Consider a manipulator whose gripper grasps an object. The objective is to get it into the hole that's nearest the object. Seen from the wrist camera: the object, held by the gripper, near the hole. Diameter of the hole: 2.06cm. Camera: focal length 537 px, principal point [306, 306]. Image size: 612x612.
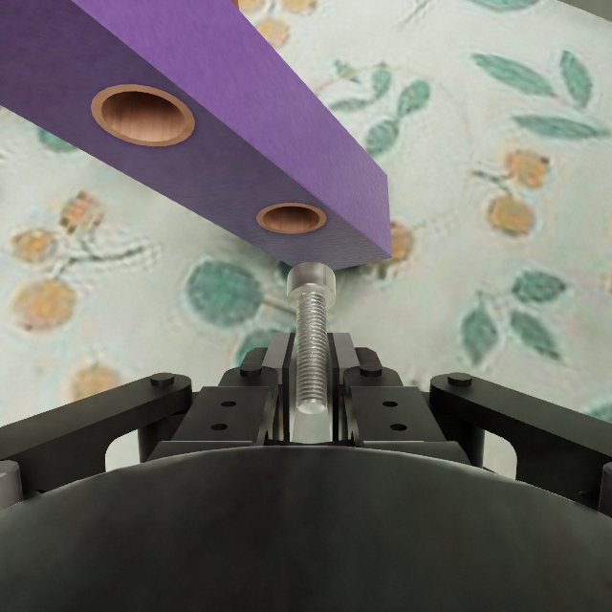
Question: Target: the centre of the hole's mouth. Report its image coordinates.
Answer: [291, 219]

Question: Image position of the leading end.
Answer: [311, 276]

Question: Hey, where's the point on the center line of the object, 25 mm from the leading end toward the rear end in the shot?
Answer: [311, 336]

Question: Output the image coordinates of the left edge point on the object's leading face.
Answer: [287, 276]

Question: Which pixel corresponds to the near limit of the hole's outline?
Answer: [290, 206]

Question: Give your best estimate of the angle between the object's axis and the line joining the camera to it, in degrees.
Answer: 50

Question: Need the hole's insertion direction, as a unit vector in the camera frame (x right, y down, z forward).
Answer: [-0.01, -0.96, 0.28]

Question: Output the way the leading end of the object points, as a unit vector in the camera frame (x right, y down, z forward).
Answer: [0.00, -0.80, 0.60]

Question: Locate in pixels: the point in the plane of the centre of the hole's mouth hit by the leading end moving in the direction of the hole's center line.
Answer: [310, 218]

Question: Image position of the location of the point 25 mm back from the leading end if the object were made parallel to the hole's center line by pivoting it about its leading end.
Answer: [312, 346]

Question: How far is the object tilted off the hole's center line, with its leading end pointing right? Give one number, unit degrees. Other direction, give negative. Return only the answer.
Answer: 1

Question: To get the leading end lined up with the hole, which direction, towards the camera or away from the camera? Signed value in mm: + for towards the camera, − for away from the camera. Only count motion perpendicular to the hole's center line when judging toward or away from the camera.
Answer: -0.2

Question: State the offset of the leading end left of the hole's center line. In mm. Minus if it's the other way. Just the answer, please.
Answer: -6.9

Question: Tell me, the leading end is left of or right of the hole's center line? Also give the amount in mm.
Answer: 6.9 mm right

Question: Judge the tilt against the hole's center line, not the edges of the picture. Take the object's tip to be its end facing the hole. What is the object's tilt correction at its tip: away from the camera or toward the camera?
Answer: The tip needs 20° toward the camera.
